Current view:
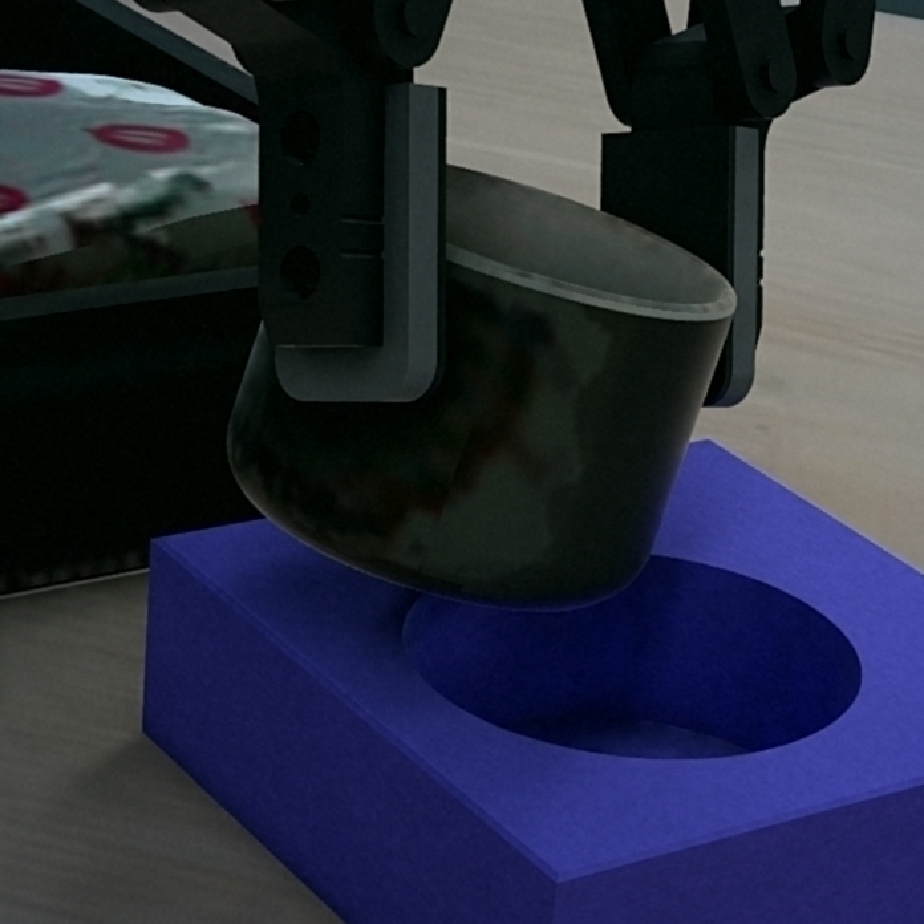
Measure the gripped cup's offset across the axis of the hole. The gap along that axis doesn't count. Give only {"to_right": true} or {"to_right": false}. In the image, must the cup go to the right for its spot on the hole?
{"to_right": true}
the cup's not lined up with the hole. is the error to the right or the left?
to the left
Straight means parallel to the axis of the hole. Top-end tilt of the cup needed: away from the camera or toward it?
The top end needs tilting 8° toward the camera.
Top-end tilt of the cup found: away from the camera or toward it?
The top end is tilted 8° away from the camera.
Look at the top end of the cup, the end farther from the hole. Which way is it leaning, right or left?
Right
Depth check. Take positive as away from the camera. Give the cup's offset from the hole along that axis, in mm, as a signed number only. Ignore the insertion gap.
+3.5
